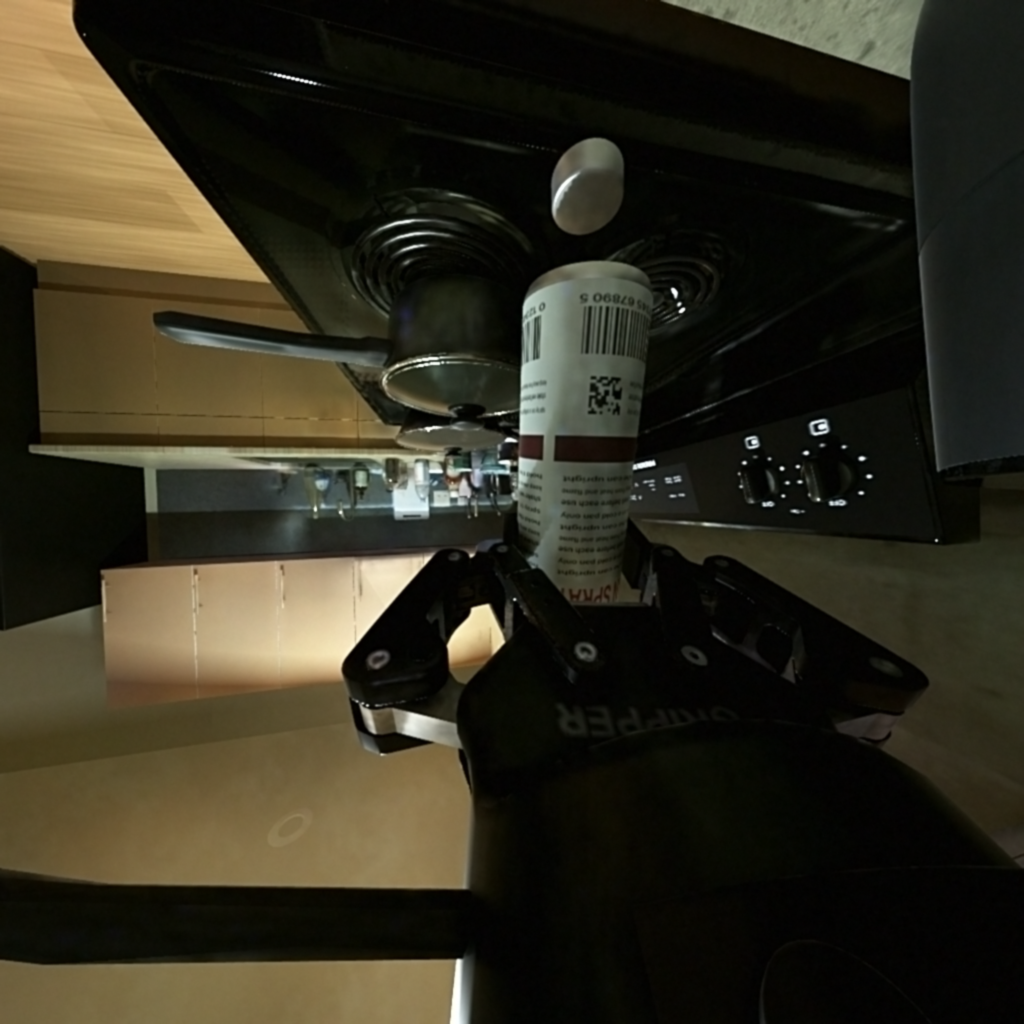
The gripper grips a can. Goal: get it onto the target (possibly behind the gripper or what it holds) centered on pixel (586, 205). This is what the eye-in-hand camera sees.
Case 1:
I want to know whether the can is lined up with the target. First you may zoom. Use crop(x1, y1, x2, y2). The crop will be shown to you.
crop(320, 30, 860, 570)
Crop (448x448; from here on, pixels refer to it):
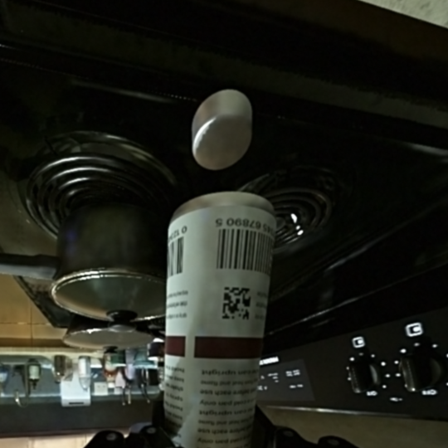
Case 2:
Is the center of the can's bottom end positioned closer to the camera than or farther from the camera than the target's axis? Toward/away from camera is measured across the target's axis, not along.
Farther
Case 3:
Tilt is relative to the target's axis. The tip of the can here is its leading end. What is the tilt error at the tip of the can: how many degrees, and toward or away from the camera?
12.0° toward the camera
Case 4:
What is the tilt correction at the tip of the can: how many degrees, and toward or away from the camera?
12.0° away from the camera
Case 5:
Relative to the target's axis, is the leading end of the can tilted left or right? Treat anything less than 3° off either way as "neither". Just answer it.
Right
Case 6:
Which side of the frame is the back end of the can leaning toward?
Left
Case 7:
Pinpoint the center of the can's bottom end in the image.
[221, 217]
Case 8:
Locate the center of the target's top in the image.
[221, 145]
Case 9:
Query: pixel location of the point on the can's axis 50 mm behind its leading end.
[213, 320]
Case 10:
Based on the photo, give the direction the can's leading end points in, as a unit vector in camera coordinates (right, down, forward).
[0.02, -0.97, -0.24]
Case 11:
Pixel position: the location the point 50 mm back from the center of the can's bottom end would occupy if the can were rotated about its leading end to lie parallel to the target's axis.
[223, 316]
